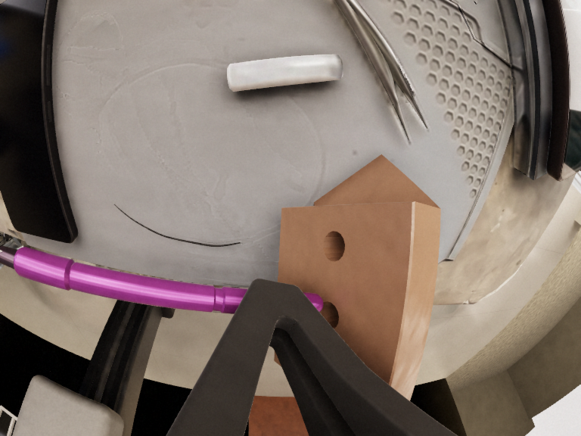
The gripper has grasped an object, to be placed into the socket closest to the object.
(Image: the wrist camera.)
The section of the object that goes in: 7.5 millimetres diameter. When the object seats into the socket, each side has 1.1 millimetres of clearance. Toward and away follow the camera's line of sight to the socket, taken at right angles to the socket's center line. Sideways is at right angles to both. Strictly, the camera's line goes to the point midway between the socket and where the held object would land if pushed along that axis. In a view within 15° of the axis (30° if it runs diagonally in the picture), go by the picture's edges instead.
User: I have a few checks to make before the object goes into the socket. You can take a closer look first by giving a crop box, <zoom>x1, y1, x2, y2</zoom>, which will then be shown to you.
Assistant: <zoom>270, 250, 370, 350</zoom>
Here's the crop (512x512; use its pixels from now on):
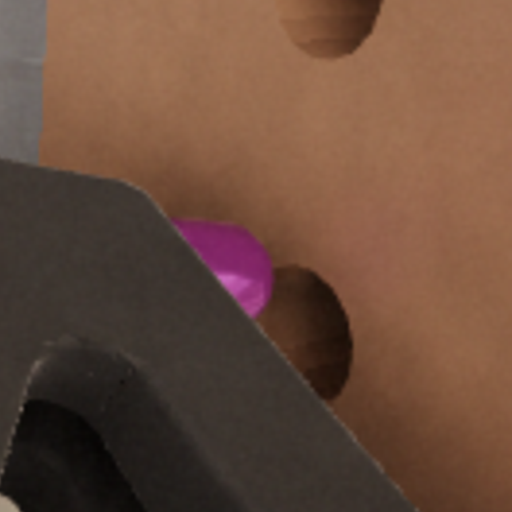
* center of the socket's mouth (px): x=298, y=337
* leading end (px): x=250, y=278
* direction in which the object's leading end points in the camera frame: [0.89, 0.17, 0.42]
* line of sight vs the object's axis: 57°
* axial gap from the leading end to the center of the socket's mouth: 2.9 mm
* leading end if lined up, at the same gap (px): x=265, y=346
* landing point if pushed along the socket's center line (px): x=283, y=271

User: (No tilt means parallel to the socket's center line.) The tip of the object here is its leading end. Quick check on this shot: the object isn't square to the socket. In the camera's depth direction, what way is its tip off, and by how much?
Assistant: Toward the camera, 7°

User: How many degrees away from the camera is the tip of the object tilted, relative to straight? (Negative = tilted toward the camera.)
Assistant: -7°

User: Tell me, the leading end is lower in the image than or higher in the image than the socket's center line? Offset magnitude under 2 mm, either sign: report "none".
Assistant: higher

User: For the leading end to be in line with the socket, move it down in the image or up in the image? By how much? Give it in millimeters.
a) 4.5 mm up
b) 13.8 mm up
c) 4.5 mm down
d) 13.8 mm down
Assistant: c

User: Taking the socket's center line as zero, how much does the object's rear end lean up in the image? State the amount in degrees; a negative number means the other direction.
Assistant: 10
